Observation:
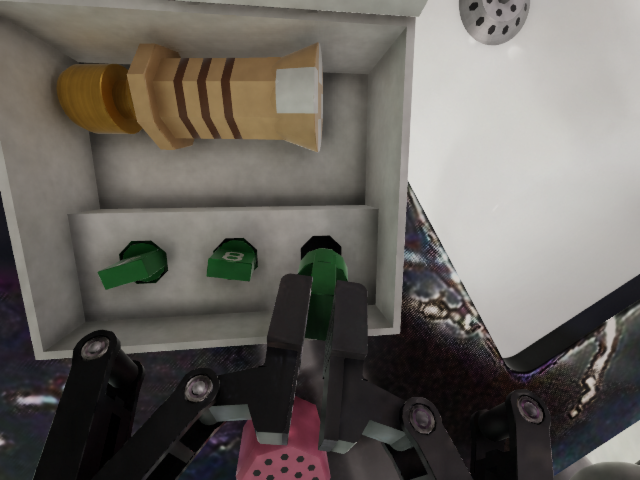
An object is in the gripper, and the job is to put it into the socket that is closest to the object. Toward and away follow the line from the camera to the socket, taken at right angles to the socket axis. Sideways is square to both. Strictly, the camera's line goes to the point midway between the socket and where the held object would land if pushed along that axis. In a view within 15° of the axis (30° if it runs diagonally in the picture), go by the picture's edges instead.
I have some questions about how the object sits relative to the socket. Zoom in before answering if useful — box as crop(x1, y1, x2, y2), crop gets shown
crop(230, 180, 400, 350)
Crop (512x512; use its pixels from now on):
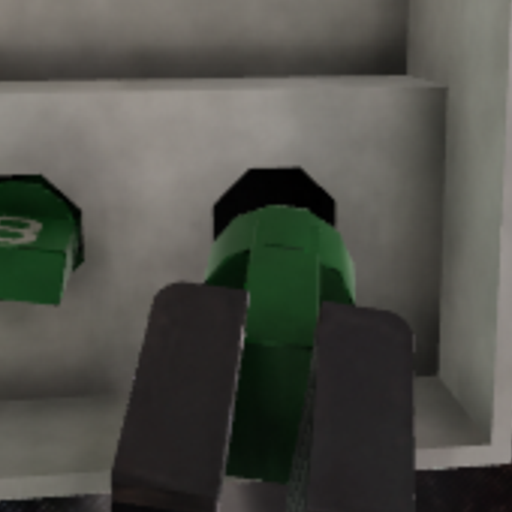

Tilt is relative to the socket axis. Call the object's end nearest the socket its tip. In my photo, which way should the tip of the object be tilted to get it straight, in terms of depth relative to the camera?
Away from the camera

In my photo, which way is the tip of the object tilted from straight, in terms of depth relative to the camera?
Toward the camera

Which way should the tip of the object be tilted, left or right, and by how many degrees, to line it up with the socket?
Left, 16 degrees

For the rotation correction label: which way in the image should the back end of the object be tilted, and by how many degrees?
Right, 16°

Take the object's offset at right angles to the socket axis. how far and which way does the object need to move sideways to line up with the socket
1.1 mm right

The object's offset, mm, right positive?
-1.1 mm

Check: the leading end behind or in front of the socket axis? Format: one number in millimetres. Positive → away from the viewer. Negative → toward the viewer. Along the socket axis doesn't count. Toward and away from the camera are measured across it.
-3.7

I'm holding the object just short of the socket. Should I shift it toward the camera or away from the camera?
I should shift it away from the camera.

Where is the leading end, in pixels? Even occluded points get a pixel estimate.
[281, 259]

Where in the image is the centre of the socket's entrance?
[275, 229]

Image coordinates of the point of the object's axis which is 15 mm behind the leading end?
[273, 336]

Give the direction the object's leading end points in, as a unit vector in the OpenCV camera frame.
[0.06, -0.43, 0.90]

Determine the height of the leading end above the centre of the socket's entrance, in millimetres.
25.3

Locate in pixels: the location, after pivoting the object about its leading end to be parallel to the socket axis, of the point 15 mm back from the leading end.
[302, 301]

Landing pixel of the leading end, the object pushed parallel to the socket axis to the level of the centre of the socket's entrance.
[256, 211]
